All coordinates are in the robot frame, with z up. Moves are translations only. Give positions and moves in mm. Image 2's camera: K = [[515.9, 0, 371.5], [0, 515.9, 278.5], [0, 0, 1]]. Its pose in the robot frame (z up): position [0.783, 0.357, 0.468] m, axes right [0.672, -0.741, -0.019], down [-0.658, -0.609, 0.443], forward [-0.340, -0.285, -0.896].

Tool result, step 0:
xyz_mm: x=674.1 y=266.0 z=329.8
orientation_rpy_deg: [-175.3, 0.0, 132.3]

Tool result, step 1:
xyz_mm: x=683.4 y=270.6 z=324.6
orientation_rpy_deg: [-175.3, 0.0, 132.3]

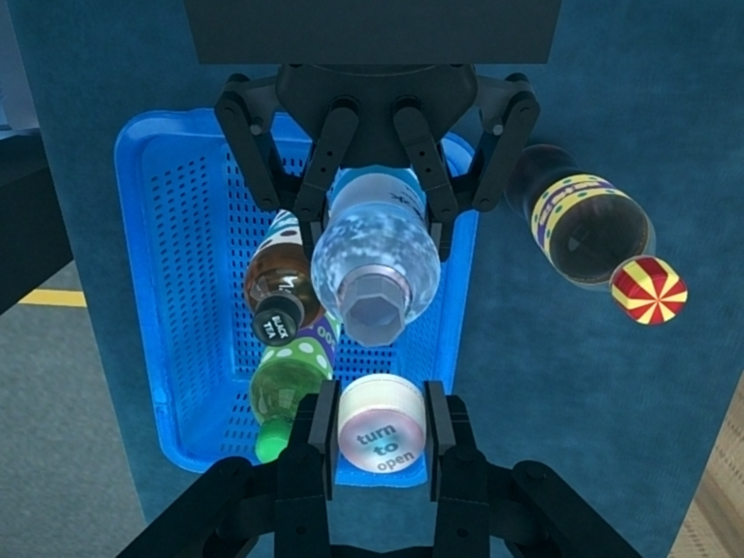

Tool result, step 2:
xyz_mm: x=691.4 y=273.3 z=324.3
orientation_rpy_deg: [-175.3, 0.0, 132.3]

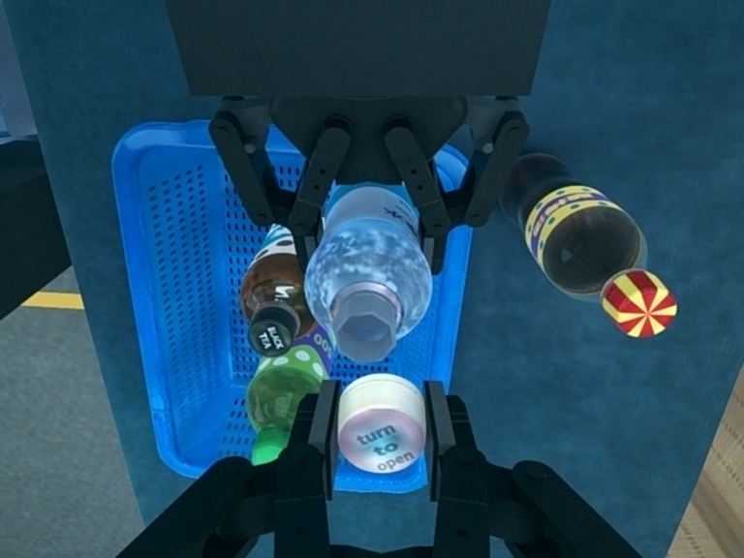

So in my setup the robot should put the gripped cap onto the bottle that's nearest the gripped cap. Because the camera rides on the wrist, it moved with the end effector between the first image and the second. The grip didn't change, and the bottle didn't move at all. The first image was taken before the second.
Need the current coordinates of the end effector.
x=691.4 y=273.3 z=324.3

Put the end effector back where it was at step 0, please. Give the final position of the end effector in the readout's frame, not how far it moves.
x=674.1 y=266.0 z=329.8

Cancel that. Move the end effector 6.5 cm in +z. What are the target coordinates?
x=691.4 y=273.3 z=389.3
